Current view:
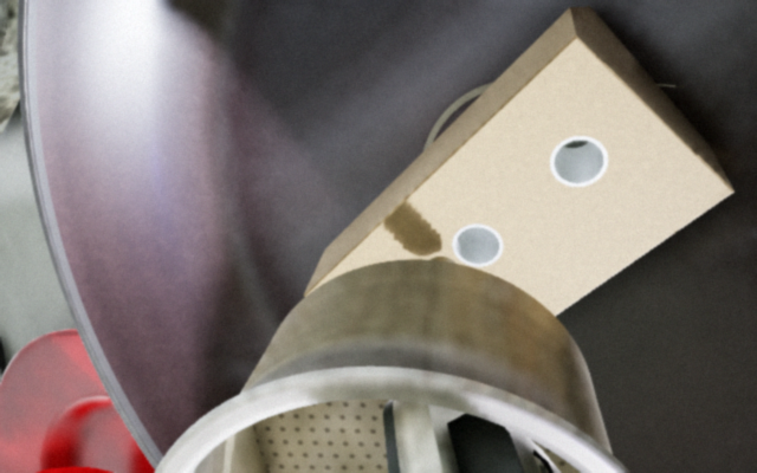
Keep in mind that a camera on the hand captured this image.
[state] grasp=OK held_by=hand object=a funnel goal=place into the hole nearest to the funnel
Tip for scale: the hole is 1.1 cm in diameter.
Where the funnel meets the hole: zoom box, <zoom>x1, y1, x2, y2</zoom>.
<zoom>320, 130, 560, 370</zoom>
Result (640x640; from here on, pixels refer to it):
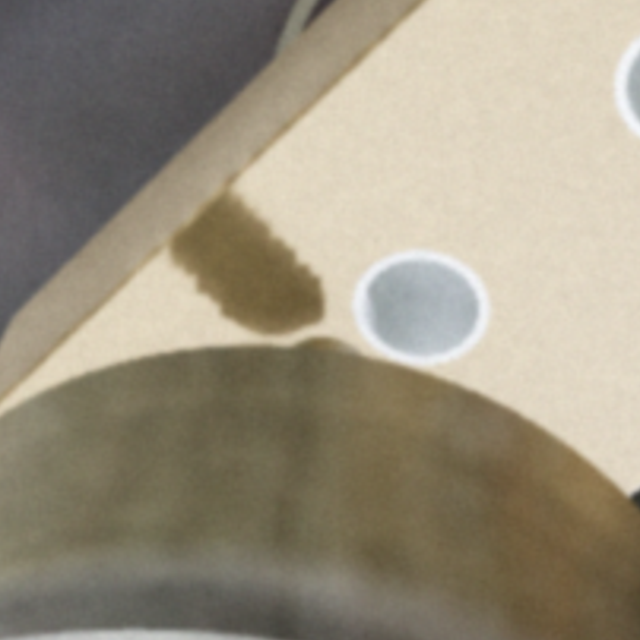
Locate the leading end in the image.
[323, 384]
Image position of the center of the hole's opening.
[420, 308]
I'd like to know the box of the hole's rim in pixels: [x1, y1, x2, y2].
[362, 259, 479, 356]
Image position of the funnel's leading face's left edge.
[271, 376]
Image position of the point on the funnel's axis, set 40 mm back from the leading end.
[292, 612]
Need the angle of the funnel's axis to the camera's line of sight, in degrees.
26°
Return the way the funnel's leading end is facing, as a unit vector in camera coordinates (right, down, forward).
[0.14, -0.38, 0.91]
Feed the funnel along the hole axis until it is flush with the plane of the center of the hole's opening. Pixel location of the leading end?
[330, 348]
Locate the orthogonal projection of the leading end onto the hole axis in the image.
[416, 343]
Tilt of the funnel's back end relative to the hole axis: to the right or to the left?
Right
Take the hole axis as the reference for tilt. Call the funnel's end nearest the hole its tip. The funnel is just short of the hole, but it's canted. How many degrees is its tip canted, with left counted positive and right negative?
+2°
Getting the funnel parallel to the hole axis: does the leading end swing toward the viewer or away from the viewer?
Toward
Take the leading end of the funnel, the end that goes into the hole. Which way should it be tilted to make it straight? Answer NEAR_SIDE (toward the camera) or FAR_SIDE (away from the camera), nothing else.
NEAR_SIDE
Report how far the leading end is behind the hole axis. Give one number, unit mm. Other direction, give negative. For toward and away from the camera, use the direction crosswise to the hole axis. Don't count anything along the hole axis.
6.3
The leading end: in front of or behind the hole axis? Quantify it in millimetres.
Behind, 6.3 mm
